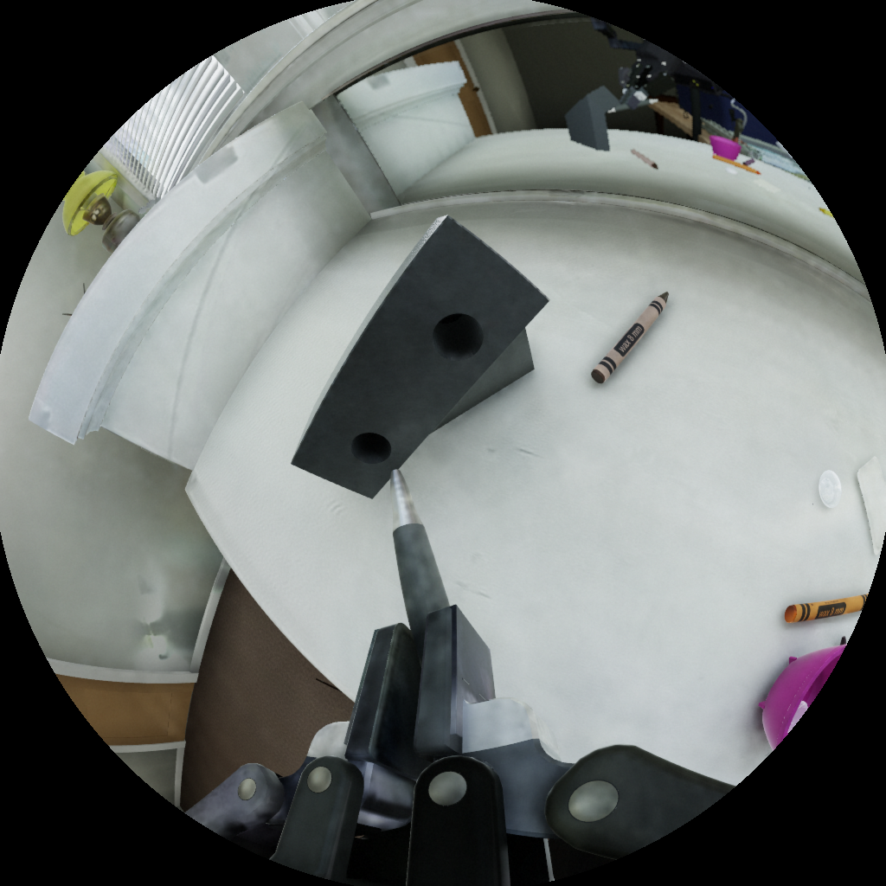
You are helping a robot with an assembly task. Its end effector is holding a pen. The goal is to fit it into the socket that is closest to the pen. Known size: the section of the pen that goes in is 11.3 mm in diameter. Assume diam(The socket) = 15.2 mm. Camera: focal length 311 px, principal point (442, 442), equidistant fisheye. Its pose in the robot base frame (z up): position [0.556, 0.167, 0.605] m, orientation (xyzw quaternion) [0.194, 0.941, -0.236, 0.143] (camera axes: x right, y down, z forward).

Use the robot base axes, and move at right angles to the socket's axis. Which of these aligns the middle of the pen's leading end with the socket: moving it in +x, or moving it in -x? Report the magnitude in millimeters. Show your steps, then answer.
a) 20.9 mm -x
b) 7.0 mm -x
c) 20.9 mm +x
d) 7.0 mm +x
Move right ≈ -9.6 mm, along [-0.79, 0.27, -0.55]
Move away from the camera ≈ -1.0 mm, along [0.61, 0.25, -0.75]
x: -9.6 × -0.79 + -1.0 × 0.61 = 7.0 mm
Final answer: d
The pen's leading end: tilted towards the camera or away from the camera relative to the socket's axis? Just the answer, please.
towards
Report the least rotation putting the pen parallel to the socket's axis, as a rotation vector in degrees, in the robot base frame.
[11, 1, -6]
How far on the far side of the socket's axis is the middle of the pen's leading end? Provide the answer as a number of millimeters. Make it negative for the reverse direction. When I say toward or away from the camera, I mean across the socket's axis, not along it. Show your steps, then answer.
Leading end at (395, 471), socket at (370, 448)
Gap along the axis ≈ 9.8 mm
Pushed straight in, it lands at (396, 453)
Its miss has a component of 1.9 px away from the camera
Scale that way ≈ 2.02 px/mm
Offset = 1.9 / 2.02 = 0.9 mm
Final answer: 0.9
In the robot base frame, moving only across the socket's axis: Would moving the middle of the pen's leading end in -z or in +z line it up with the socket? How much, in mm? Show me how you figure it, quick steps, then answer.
Move right ≈ -9.6 mm, along [-0.79, 0.27, -0.55]
Move away from the camera ≈ -1.0 mm, along [0.61, 0.25, -0.75]
z: -9.6 × -0.55 + -1.0 × -0.75 = 6.0 mm
Final answer: 6.0 mm +z
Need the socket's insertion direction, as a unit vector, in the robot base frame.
[-0.07, -0.93, -0.36]
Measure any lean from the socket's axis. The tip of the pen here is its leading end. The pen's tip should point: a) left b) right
b
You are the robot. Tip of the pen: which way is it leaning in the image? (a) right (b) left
b
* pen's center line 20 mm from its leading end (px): (406, 521)
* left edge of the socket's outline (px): (350, 446)
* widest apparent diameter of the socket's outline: 41 px
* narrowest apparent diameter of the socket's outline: 31 px
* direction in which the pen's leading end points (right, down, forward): [-0.26, -0.72, 0.65]
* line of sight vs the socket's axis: 42°
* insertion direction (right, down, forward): [-0.08, -0.64, 0.76]
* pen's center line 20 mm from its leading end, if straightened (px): (394, 518)
